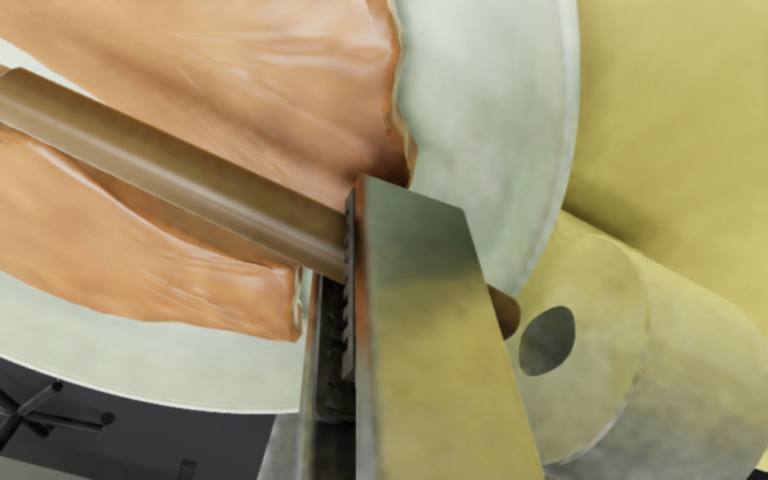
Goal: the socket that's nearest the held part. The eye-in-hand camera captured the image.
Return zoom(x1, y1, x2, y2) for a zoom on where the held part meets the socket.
zoom(270, 60, 690, 480)
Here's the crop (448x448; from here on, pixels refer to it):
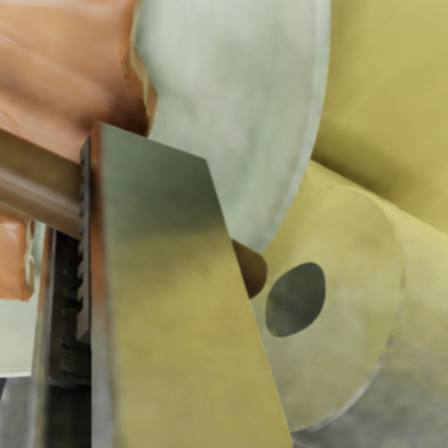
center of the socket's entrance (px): x=293, y=299
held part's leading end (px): x=254, y=283
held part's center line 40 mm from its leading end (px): x=76, y=202
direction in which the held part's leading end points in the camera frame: [0.88, 0.41, 0.22]
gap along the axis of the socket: 0.0109 m
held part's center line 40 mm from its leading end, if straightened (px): x=75, y=204
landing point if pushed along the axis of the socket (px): x=298, y=302

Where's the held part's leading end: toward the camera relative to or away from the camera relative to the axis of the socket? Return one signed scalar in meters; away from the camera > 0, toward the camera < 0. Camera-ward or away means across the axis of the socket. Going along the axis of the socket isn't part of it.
-0.0018

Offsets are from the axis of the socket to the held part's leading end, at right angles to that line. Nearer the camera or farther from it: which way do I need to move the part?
Farther from it.

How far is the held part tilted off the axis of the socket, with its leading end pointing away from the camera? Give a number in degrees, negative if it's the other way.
0
